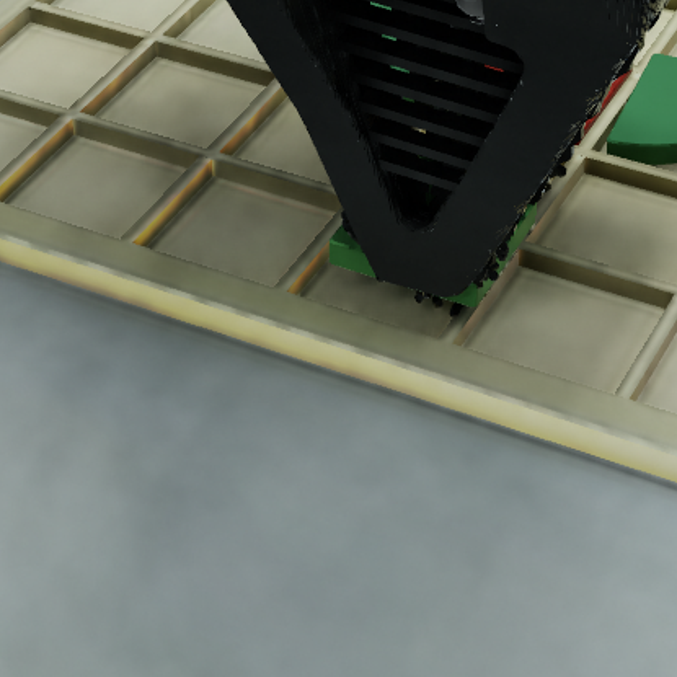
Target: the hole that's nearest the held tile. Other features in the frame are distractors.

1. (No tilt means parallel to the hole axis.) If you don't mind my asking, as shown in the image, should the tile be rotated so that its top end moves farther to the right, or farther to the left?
Its top end should move 1.6° farther to the left.
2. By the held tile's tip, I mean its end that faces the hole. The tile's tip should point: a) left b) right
b
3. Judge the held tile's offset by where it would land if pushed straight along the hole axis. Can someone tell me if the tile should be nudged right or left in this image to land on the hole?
It should be nudged left.
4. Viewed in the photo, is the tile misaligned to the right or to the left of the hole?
Right
